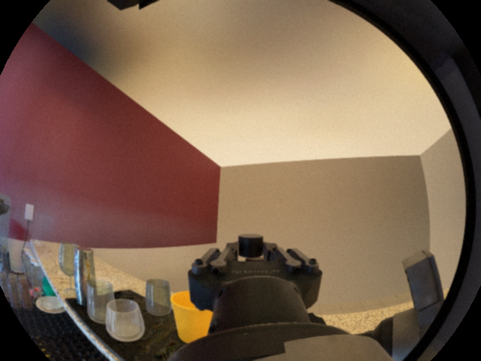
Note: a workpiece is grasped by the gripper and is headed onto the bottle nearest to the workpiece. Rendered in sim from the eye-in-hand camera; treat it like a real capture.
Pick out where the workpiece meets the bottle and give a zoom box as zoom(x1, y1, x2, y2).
zoom(210, 200, 310, 300)
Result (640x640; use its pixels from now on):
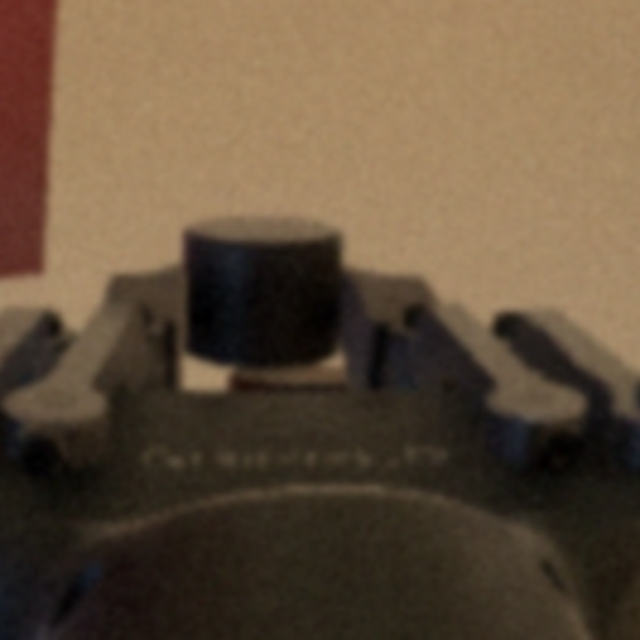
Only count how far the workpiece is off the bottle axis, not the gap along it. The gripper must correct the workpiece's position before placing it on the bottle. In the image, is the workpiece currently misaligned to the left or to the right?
To the left
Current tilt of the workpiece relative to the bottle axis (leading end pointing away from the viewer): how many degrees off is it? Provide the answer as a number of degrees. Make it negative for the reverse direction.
+8
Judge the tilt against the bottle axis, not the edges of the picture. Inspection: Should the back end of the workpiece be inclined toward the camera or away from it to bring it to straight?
The back end should be inclined 8° away from the camera.
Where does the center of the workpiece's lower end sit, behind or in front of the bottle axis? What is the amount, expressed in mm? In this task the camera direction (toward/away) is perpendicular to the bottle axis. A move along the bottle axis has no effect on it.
Unclear from this view: probably between 13.0 mm in front and 12.0 mm behind. I'd look again from closer, or from another side.
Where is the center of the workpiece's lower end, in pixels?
[260, 346]
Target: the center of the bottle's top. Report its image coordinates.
[298, 373]
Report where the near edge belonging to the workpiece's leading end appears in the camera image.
[258, 369]
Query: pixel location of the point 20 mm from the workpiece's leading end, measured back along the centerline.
[263, 248]
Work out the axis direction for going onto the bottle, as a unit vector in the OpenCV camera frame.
[-0.03, 0.96, -0.26]
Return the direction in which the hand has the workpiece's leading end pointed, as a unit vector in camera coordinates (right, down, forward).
[-0.02, 0.99, -0.13]
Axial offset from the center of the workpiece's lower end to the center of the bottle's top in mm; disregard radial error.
6.0 mm
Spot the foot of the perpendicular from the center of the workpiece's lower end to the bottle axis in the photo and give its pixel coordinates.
[299, 344]
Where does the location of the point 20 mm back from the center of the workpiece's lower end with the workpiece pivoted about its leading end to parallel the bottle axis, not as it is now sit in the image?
[264, 246]
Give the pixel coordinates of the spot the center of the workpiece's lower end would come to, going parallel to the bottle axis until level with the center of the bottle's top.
[259, 376]
